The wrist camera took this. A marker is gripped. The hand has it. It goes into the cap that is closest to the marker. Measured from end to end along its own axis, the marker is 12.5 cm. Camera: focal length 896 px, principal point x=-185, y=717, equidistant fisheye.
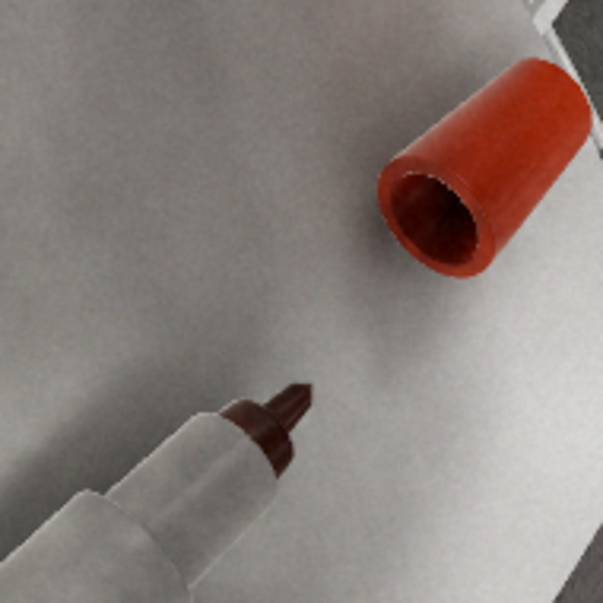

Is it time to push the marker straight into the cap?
No. Shift the marker 3.1 mm up in the image and 3.2 mm farther from the camera. Then guide it straight in.
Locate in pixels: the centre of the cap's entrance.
x=432, y=220
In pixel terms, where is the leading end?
x=313, y=382
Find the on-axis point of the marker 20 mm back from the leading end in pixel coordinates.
x=182, y=509
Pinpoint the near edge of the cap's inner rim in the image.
x=455, y=196
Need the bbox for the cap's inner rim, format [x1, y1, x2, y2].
[390, 175, 476, 264]
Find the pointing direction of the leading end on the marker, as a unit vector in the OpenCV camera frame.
[0.73, -0.67, -0.12]
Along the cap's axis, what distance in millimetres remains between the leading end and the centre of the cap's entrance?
31.4 mm
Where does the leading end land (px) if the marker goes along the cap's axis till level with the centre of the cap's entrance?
x=464, y=228
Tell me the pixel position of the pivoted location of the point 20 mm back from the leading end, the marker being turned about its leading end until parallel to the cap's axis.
x=182, y=510
